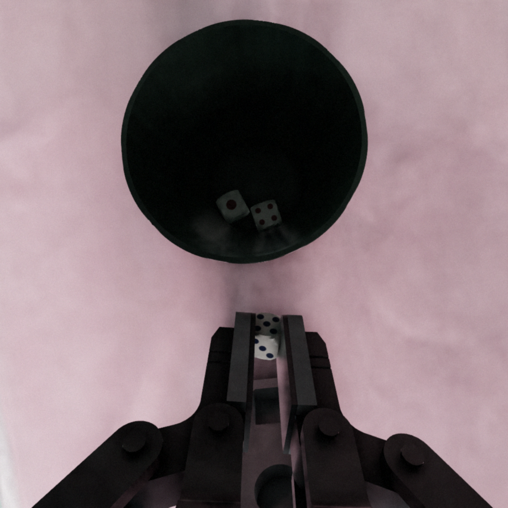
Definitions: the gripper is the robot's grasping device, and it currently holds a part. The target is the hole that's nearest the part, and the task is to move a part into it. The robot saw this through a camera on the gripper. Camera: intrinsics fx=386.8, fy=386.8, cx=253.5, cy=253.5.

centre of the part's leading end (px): (264, 347)
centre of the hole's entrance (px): (273, 404)
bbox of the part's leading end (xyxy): [244, 332, 282, 363]
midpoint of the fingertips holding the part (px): (266, 348)
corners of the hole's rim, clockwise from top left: (252, 389), (292, 385), (297, 420), (253, 425)
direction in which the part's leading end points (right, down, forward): [-0.06, 0.82, 0.57]

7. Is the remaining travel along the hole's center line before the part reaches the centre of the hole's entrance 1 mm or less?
no
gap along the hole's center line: 33 mm
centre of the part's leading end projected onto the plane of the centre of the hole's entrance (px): (274, 408)
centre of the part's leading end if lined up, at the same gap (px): (263, 343)
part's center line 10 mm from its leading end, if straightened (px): (260, 325)

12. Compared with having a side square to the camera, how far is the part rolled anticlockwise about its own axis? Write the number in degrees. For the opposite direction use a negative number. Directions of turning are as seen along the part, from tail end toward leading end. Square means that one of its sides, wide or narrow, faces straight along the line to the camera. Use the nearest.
-5.0

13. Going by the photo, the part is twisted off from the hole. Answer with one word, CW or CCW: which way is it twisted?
CW

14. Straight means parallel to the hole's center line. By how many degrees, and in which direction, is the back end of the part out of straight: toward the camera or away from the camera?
5.4°, toward the camera

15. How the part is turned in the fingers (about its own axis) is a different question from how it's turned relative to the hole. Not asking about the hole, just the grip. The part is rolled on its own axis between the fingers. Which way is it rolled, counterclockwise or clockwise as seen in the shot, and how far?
Clockwise, 10.1°

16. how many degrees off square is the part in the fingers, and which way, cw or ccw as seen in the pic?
10.1° cw

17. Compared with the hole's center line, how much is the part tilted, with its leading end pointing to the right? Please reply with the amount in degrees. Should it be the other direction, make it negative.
-10.7

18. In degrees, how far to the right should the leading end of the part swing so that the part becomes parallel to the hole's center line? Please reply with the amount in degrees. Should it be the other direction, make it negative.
10.7

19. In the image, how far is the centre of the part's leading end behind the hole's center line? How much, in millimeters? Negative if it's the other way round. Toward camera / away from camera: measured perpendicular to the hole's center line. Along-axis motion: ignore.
-2

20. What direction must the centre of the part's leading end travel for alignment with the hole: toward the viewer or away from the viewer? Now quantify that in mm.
2 mm away
